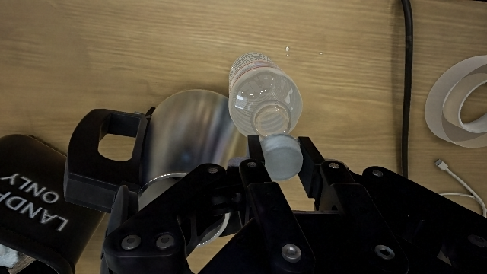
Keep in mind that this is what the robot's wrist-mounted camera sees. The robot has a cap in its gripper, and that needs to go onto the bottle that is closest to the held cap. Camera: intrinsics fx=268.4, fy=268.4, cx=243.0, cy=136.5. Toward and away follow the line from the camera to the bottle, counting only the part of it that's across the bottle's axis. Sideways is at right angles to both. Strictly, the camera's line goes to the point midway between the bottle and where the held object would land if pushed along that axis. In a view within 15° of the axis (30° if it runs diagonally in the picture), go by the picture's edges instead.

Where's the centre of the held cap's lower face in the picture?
x=277, y=152

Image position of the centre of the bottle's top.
x=273, y=125

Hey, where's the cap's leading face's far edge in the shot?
x=284, y=169

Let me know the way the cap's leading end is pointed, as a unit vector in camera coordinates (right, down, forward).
[-0.04, -0.53, 0.85]

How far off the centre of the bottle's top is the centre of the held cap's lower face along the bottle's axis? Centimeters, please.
2.84 cm

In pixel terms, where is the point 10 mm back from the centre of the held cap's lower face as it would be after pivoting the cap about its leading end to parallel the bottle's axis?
x=280, y=160

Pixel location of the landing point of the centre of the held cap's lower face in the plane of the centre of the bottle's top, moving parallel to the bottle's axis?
x=271, y=134

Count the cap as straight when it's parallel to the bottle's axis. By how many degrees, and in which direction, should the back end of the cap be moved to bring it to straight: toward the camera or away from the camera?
8°, toward the camera

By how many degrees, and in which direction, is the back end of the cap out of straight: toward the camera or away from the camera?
8°, away from the camera

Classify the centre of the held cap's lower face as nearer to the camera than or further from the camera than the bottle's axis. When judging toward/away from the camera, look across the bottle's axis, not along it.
further

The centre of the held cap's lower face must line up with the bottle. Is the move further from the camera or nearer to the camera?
nearer
